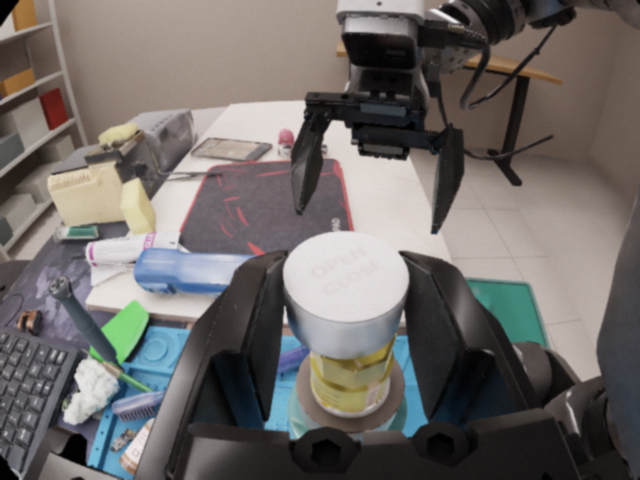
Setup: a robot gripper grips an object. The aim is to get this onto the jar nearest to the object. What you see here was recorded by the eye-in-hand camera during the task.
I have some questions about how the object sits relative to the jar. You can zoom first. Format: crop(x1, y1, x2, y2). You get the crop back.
crop(240, 240, 450, 450)
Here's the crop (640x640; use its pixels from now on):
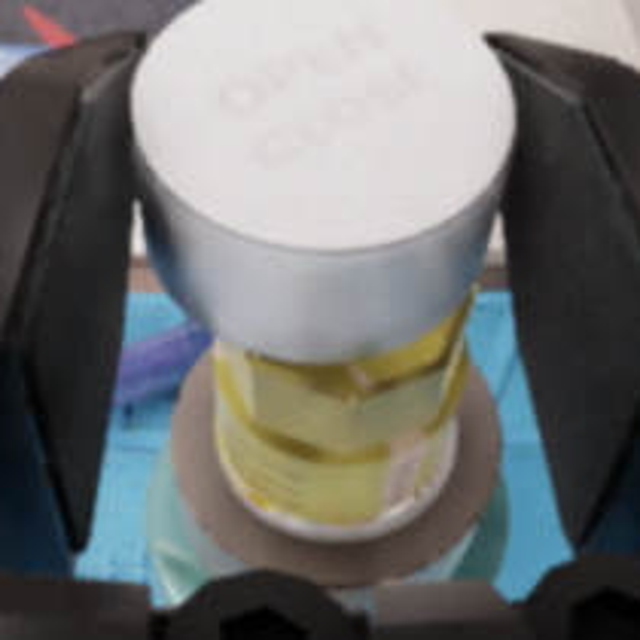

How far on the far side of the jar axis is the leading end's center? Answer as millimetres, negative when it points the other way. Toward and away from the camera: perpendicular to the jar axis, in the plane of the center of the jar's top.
-4.0

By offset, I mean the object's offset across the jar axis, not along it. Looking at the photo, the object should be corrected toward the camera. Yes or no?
No

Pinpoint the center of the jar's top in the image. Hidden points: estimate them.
(348, 288)

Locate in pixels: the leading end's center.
(316, 213)

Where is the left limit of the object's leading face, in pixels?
(145, 198)

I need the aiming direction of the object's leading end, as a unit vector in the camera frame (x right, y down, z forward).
[0.01, 0.77, 0.64]

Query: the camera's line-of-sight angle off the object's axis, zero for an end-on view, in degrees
38.1°

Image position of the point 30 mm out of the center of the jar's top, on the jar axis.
(364, 109)

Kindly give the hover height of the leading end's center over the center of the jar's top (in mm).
19.0 mm

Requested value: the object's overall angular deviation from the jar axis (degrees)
0.7°

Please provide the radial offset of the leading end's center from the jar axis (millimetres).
5.6 mm
